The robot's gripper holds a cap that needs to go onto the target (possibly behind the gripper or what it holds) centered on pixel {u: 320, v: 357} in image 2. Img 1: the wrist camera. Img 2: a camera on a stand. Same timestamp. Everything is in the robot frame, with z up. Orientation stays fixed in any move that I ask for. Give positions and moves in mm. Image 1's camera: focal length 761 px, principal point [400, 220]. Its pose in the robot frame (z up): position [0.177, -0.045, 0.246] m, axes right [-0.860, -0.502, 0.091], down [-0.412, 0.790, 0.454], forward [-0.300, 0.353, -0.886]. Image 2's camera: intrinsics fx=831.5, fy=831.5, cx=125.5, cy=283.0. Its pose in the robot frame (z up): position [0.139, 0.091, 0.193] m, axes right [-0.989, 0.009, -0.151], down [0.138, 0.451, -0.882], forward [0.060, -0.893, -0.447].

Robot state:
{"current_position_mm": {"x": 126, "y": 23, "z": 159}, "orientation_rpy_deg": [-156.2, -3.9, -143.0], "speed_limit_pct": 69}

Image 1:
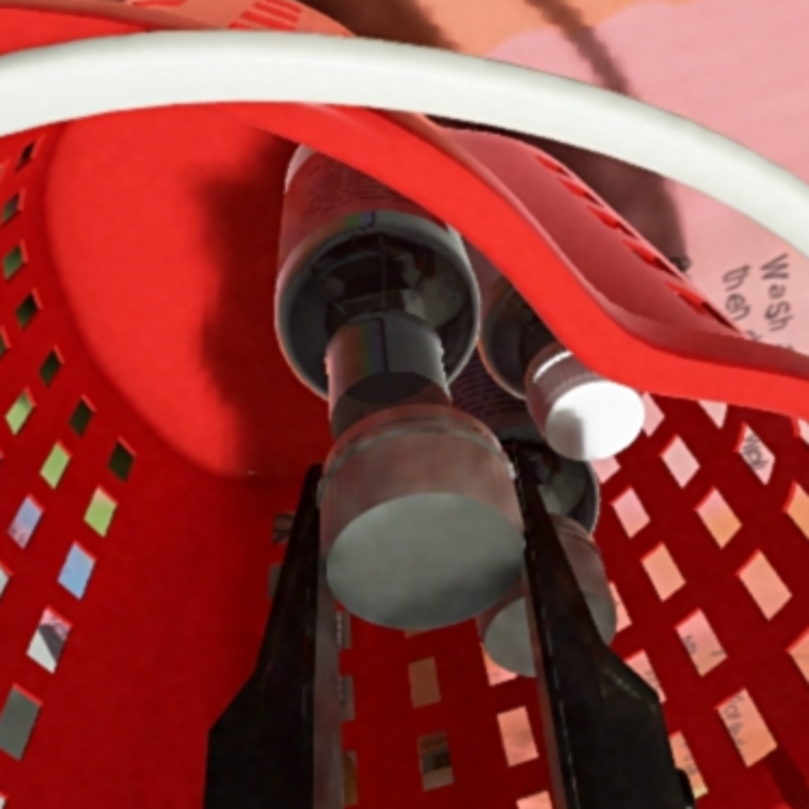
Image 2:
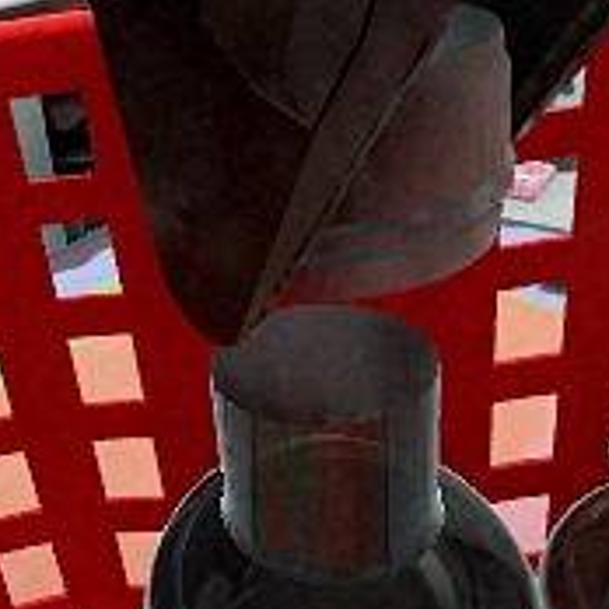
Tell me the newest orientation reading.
[-156.2, -3.9, -143.0]
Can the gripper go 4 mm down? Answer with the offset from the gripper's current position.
{"x": 0, "y": 0, "z": -4}
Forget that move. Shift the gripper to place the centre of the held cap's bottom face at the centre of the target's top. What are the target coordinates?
{"x": 128, "y": 25, "z": 147}
